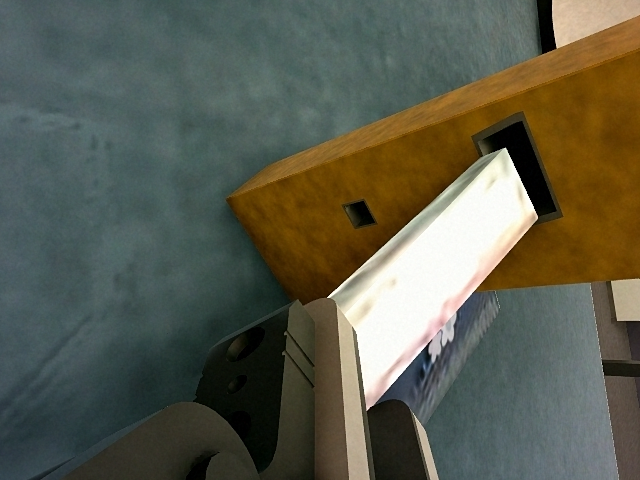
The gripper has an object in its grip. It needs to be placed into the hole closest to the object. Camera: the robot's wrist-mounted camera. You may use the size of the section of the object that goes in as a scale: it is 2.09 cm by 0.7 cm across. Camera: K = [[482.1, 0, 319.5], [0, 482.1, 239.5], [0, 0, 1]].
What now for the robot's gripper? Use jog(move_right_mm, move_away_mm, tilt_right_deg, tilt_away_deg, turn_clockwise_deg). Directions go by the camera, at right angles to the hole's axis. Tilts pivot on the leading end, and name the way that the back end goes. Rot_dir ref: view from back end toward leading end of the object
jog(0.4, 0.3, 13, -18, -1)
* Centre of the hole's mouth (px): (516, 175)
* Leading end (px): (510, 184)
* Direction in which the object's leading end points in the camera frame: [0.70, -0.63, 0.33]
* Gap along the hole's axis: 5 mm
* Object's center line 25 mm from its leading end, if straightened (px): (478, 246)
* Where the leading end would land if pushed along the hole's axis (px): (515, 174)
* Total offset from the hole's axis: 0 mm
